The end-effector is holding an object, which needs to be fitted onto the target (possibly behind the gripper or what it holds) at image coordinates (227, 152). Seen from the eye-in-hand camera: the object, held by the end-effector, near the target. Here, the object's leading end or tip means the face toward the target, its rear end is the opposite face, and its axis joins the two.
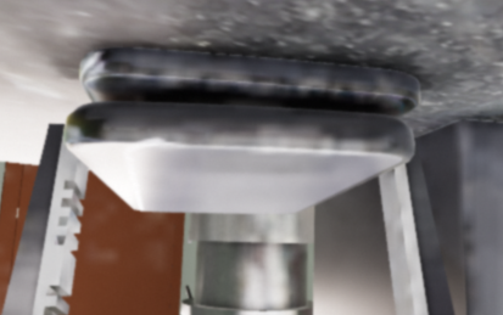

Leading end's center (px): (228, 165)
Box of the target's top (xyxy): [81, 82, 426, 180]
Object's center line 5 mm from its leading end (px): (227, 181)
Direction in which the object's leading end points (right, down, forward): [0.01, -0.97, 0.24]
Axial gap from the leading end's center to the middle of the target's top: 5.4 mm
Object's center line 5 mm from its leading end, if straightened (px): (227, 181)
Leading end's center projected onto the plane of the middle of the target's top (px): (228, 149)
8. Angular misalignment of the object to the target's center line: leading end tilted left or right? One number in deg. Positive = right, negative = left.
-0.7
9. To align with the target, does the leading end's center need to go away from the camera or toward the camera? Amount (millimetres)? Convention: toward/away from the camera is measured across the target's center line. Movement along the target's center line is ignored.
Unclear from this view: somewhere between 1.0 mm toward and 11.0 mm away. I'd look again from closer, or from another side.
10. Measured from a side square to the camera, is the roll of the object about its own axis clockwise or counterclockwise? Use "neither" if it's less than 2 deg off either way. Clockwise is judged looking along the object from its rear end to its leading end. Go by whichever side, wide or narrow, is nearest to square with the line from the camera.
Clockwise
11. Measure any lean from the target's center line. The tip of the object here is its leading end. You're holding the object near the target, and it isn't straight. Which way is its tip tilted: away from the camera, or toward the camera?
away
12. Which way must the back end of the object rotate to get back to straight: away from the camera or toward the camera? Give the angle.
Away from the camera, 2.2°
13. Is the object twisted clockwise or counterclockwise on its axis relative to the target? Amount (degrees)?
Counterclockwise, 2.3 deg
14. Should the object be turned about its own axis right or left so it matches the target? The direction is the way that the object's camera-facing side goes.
Right
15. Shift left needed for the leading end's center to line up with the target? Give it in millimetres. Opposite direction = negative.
0.4
